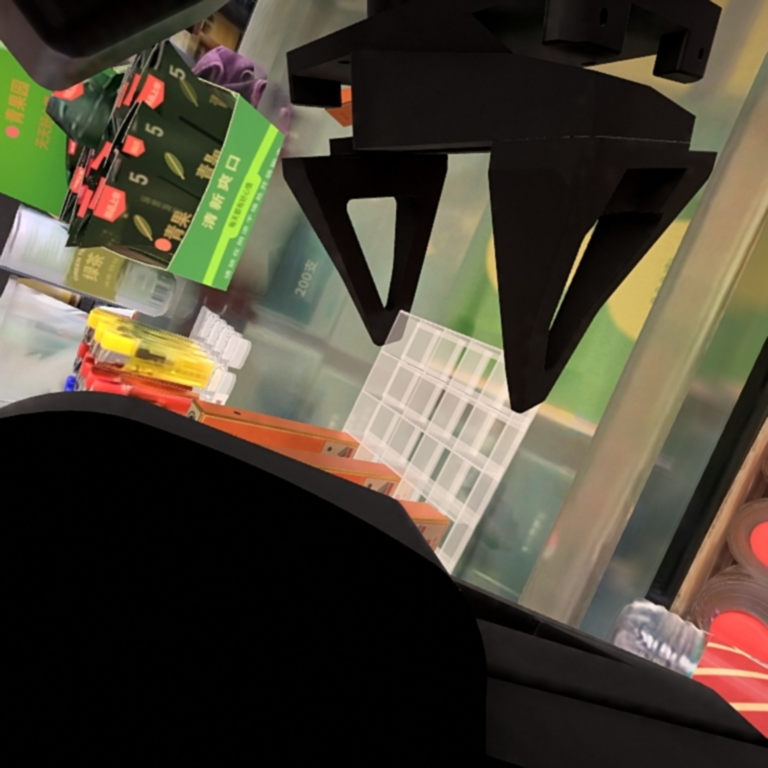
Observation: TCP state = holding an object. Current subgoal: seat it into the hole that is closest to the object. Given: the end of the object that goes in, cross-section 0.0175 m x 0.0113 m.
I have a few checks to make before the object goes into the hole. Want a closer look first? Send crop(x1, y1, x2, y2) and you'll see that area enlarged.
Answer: crop(350, 440, 500, 590)
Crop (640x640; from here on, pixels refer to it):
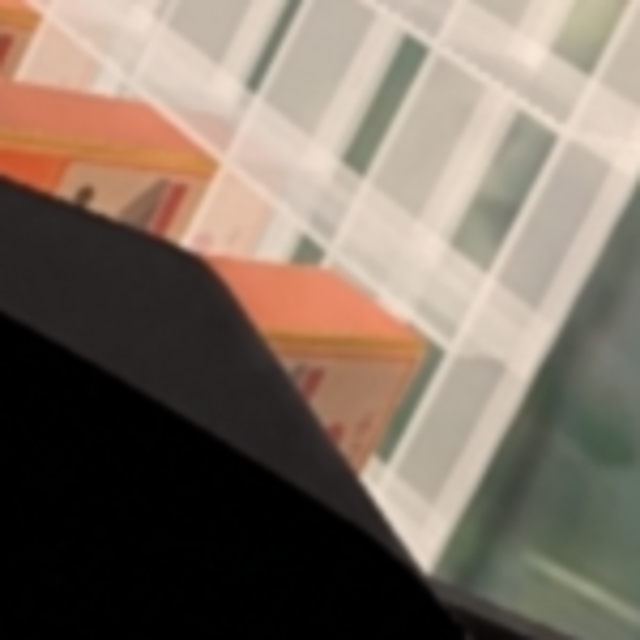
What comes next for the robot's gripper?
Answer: Swing the object's rear end 4° away from the viewer, pivoting on its leading end. Then slide it straight in.
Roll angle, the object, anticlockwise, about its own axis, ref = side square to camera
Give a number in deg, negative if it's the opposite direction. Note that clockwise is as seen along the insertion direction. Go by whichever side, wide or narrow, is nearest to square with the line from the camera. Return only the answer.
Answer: -33
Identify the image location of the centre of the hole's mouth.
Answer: (336, 401)
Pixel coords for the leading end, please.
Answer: (331, 398)
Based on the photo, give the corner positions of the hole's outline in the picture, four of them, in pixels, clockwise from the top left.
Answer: (331, 257), (445, 352), (340, 553), (234, 447)
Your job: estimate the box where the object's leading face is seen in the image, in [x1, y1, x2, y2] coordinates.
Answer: [235, 265, 433, 537]
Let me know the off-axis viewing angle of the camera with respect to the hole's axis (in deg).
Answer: 36
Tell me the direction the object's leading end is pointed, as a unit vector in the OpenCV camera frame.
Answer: [0.61, 0.27, 0.74]
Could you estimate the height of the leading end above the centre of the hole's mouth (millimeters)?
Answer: 1.0
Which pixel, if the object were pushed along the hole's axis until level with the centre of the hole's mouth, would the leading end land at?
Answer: (339, 398)
